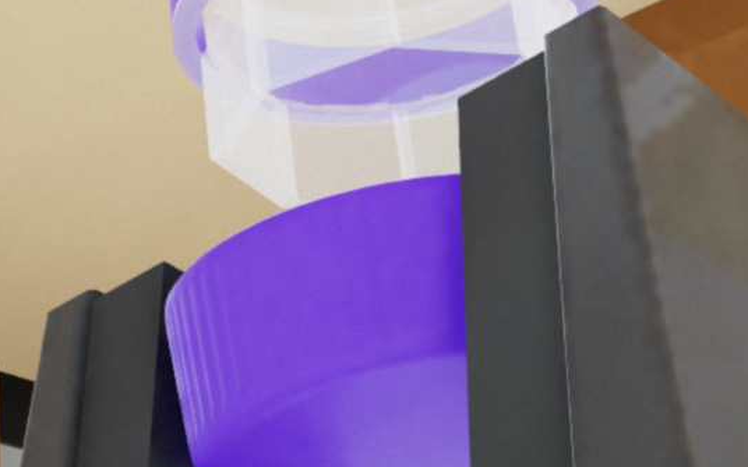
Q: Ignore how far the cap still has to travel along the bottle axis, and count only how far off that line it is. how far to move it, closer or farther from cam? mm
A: closer, 5 mm

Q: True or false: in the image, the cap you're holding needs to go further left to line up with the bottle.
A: False

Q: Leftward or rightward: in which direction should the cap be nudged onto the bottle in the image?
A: Rightward

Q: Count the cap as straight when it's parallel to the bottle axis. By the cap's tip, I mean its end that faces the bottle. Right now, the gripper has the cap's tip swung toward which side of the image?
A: Left

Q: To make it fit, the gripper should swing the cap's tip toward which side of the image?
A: Right
